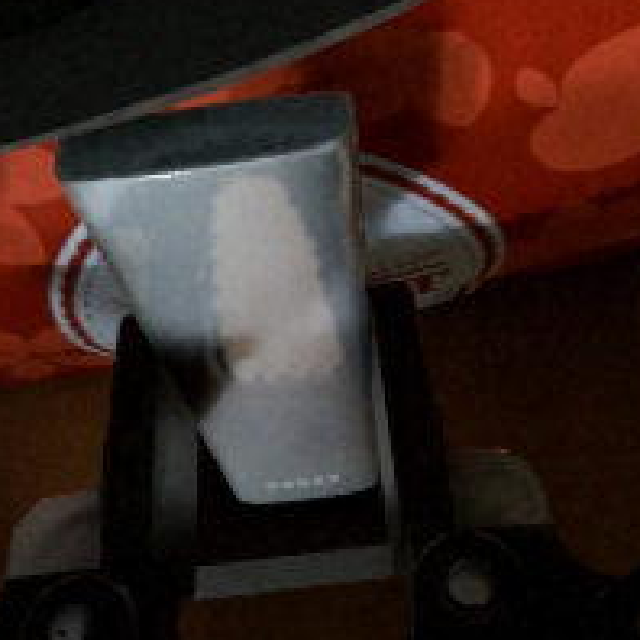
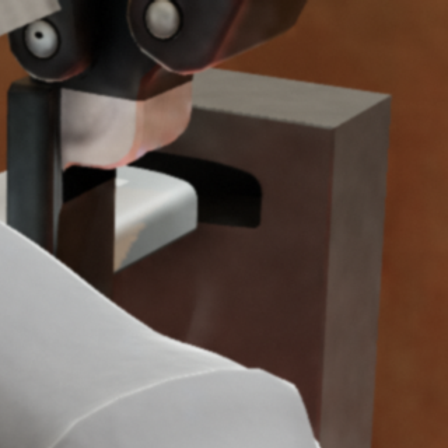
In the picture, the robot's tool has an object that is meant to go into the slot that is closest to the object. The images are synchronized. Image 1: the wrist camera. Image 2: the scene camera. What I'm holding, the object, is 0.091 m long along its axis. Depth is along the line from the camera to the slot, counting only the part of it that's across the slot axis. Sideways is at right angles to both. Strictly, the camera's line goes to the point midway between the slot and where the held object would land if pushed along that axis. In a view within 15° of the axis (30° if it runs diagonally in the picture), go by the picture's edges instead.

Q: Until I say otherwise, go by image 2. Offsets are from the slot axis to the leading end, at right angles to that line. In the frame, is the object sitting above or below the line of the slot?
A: Above
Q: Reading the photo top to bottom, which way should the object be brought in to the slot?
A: Toward the bottom
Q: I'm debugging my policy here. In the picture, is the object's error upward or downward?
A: Upward
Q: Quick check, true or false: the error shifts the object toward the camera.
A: False
